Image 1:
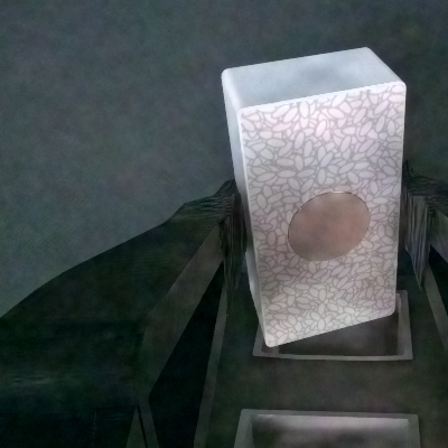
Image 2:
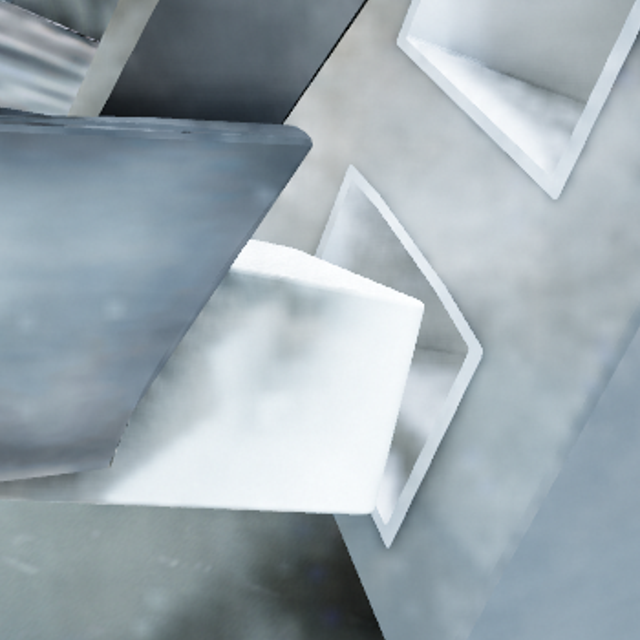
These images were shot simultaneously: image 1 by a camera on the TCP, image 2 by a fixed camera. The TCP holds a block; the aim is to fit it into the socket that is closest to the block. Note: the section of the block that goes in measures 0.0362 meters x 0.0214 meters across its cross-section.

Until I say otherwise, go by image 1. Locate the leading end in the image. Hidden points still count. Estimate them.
[321, 303]
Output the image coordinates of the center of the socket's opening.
[333, 322]
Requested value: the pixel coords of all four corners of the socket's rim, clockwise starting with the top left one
[272, 291], [399, 293], [404, 357], [260, 354]
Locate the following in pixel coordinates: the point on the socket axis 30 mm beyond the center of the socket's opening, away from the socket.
[331, 238]
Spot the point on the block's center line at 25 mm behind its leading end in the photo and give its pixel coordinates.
[317, 235]
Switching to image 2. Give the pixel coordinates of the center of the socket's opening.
[368, 335]
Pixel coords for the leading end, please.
[334, 365]
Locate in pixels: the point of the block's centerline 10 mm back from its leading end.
[245, 353]
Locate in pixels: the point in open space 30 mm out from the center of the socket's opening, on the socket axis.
[84, 293]
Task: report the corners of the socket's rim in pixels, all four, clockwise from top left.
[353, 174], [472, 343], [385, 526], [293, 329]
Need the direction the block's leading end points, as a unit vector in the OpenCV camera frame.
[0.79, 0.15, 0.60]
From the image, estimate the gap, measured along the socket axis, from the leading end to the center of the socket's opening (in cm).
0.45
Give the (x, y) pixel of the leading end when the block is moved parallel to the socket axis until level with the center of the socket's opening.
[370, 370]
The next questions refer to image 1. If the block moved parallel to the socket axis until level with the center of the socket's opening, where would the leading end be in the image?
[321, 315]
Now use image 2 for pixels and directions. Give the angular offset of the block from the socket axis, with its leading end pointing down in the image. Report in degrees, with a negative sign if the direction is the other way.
1
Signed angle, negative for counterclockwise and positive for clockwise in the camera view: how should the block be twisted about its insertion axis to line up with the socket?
21°
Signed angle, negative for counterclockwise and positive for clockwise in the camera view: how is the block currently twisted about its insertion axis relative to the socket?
-21°
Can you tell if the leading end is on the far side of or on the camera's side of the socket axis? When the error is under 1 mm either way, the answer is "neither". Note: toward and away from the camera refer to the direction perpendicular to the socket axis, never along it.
Camera's side
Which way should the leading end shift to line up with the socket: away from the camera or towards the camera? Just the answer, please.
Away
